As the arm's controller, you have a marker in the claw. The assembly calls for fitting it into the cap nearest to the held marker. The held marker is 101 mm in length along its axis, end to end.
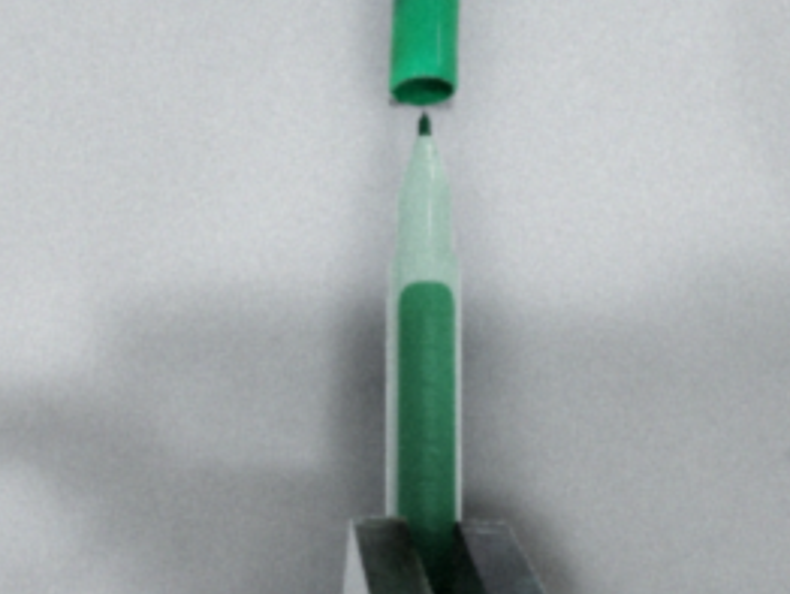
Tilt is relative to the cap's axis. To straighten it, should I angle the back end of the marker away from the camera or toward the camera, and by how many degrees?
Away from the camera, 8 degrees
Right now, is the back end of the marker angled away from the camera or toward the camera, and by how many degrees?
Toward the camera, 8 degrees
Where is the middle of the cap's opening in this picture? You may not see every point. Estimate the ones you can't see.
[423, 91]
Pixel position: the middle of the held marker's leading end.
[424, 109]
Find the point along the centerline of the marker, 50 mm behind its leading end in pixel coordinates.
[423, 428]
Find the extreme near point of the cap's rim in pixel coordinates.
[423, 77]
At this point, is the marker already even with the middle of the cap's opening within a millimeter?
No
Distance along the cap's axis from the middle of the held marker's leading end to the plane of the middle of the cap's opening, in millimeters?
3.8 mm
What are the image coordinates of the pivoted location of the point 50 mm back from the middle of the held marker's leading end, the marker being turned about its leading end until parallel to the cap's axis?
[420, 441]
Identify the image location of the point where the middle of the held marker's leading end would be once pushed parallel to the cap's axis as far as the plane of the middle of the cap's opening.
[424, 85]
